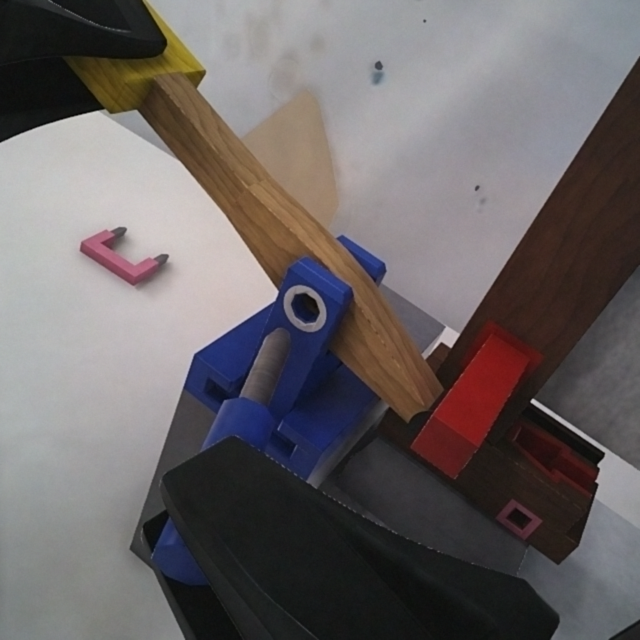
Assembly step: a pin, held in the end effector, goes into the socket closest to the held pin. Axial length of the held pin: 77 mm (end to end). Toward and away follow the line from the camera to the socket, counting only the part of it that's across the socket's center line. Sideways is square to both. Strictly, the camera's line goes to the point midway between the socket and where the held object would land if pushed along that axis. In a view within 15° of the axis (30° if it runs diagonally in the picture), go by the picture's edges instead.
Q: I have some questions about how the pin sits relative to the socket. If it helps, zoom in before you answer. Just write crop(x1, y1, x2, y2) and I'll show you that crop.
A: crop(180, 280, 330, 430)
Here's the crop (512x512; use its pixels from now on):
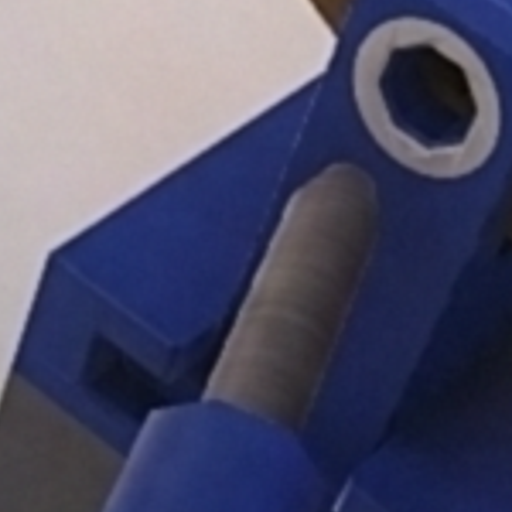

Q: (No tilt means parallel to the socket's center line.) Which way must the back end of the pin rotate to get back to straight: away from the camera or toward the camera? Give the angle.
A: Away from the camera, 5°

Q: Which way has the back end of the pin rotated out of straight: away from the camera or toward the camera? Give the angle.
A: Toward the camera, 5°

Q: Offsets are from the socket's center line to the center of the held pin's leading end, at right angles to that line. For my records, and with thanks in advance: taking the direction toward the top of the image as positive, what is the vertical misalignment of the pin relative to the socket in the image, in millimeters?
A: -2.0 mm

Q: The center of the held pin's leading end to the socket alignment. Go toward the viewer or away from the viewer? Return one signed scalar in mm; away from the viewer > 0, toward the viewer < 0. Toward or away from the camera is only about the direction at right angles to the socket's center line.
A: -4.1

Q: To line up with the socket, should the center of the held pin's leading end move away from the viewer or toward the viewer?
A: Toward

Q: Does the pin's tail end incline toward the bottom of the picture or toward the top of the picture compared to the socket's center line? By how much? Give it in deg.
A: 20° down

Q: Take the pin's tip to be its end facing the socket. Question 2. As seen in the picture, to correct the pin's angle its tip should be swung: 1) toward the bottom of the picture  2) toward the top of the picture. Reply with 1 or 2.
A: 1

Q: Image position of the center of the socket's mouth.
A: (426, 98)

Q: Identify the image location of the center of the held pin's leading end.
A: (350, 182)

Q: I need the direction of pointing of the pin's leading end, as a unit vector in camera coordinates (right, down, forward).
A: [0.22, -0.61, 0.76]

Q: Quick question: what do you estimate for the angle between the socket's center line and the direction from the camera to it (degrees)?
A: 41

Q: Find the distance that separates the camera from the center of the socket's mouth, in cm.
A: 20.4 cm

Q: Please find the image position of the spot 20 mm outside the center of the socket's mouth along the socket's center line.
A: (295, 191)

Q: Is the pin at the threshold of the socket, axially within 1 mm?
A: No

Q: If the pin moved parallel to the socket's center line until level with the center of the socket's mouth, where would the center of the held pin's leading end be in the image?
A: (411, 136)

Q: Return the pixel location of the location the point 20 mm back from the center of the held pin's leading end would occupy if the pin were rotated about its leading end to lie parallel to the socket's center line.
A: (209, 285)
